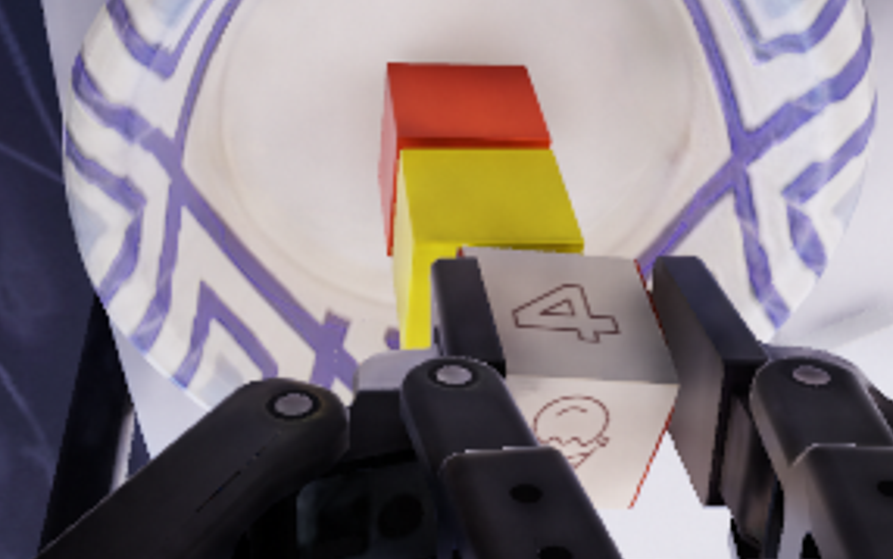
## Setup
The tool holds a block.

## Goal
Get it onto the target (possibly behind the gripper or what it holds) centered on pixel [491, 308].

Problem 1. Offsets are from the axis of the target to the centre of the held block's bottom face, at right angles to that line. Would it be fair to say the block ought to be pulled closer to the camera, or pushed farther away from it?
pushed

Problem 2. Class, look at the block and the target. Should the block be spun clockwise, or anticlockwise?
anticlockwise

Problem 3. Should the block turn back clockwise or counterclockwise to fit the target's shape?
counterclockwise

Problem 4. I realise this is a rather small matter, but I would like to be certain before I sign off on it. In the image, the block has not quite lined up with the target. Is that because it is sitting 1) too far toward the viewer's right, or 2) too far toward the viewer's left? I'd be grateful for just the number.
1

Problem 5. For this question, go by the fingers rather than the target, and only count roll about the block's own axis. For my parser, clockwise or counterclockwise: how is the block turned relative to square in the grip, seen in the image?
clockwise

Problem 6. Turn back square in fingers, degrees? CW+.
-7.2°
